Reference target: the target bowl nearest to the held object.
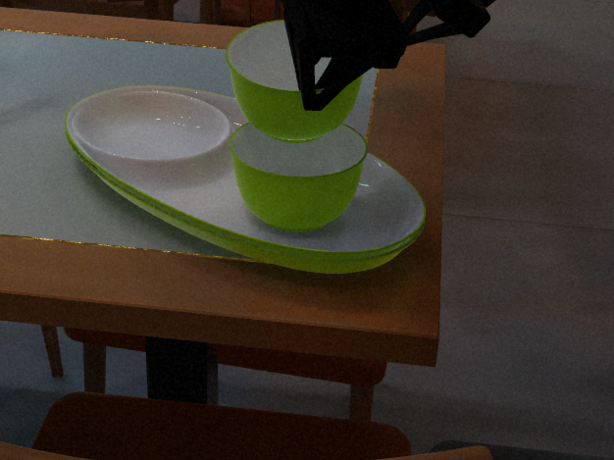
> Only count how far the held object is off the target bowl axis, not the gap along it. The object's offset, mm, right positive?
-3.8 mm

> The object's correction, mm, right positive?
3.8 mm

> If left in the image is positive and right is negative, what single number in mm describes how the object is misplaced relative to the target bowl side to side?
+3.8 mm

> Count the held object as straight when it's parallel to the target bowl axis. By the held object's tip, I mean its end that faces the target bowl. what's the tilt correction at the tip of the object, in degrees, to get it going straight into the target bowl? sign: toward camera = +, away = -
+8.3°

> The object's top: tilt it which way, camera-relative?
Away from the camera.

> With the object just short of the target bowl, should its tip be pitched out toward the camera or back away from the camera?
Out toward the camera

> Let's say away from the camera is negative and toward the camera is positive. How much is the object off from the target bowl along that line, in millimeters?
-29.3 mm

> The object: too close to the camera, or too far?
Too far
